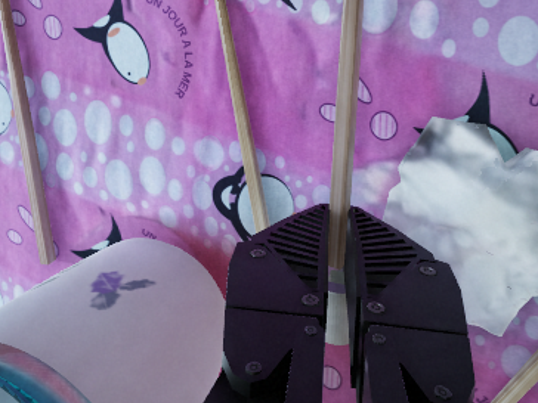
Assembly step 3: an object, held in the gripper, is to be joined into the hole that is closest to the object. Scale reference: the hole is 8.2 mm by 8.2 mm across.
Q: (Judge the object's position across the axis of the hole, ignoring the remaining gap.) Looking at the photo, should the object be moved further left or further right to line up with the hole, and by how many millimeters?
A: Further right, 2 mm
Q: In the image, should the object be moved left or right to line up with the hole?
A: Right
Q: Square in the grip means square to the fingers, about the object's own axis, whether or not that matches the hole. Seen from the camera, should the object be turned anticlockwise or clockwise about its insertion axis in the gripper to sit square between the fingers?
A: Anticlockwise
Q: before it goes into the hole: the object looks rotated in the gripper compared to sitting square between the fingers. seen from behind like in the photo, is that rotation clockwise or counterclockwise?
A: clockwise
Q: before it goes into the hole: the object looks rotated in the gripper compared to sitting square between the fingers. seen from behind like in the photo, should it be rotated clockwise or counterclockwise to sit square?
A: counterclockwise
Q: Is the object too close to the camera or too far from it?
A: Too far
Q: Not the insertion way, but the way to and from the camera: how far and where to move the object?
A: 2 mm closer to the camera
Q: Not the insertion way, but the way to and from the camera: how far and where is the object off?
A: 2 mm too far from the camera
